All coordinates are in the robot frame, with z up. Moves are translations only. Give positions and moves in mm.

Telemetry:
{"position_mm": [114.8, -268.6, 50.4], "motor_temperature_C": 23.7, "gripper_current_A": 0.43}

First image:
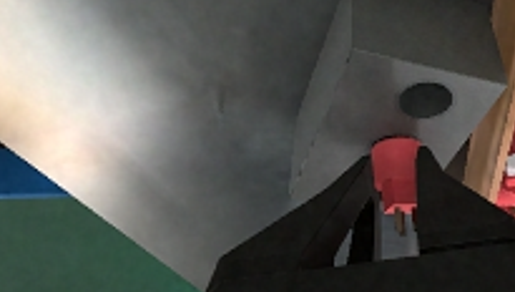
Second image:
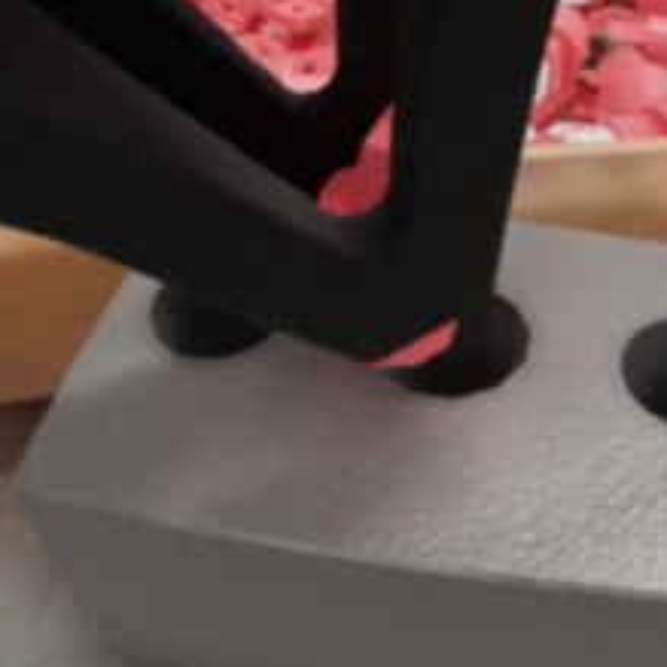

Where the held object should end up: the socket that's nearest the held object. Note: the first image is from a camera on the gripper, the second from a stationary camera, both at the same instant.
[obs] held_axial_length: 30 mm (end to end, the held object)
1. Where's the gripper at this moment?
[114.8, -268.6, 50.4]
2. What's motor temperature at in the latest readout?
23.7 C
